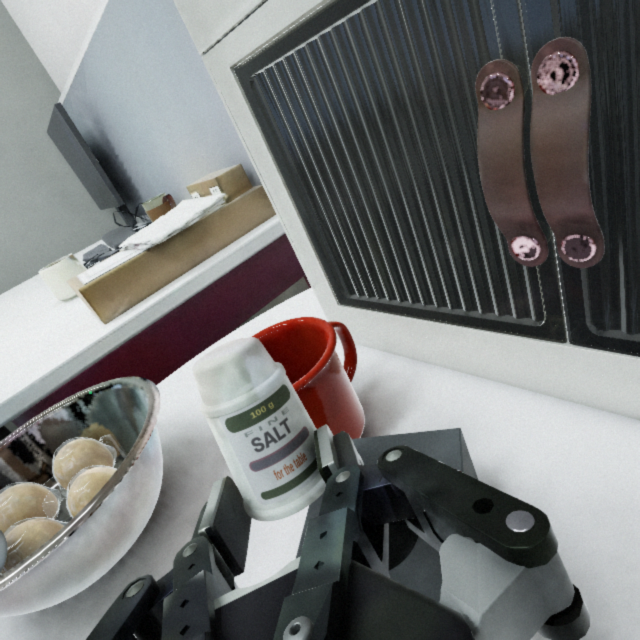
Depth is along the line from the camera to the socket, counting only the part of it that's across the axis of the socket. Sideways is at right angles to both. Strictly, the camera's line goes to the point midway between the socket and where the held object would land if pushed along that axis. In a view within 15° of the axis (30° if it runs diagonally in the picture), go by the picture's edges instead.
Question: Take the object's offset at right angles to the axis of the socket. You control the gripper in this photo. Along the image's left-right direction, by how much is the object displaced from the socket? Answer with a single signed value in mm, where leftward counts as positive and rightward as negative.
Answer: +21 mm
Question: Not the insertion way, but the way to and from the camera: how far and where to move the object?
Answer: 14 mm closer to the camera
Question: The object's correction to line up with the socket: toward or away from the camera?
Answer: Toward
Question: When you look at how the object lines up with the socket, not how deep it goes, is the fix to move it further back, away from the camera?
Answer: No
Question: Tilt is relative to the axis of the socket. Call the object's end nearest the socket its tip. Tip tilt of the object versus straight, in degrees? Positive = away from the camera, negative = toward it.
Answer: -15°
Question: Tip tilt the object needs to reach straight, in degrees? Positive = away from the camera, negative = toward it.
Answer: +15°
